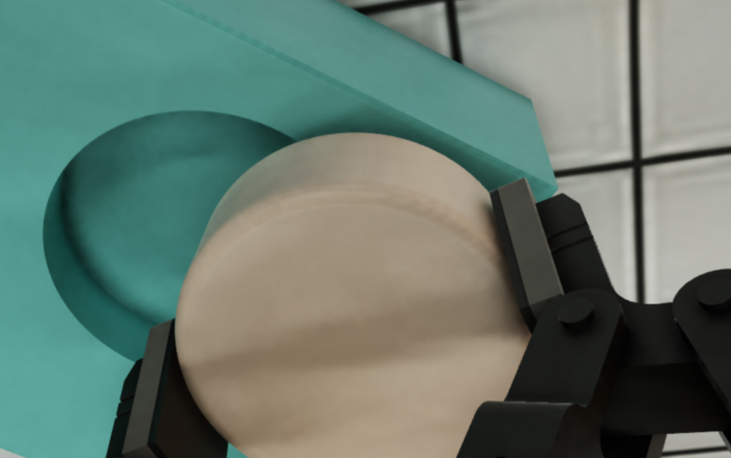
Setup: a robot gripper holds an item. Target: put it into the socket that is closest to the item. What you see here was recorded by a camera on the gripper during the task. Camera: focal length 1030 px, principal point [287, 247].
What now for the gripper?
Tilt the item's tail end 4° right and 7° away from the camera, pivoting on its leading end. Shift the item 31 mm left and 4 mm away from the camera. Then slide it straight in.

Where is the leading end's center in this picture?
[357, 283]

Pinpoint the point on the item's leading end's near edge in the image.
[382, 133]

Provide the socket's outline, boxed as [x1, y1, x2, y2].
[43, 110, 367, 381]

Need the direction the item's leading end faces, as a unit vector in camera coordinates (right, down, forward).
[0.11, -0.44, 0.89]

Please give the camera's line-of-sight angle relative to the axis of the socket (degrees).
35

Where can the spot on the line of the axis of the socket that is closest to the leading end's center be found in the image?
[199, 279]

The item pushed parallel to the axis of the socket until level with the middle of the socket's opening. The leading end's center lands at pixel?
[357, 261]
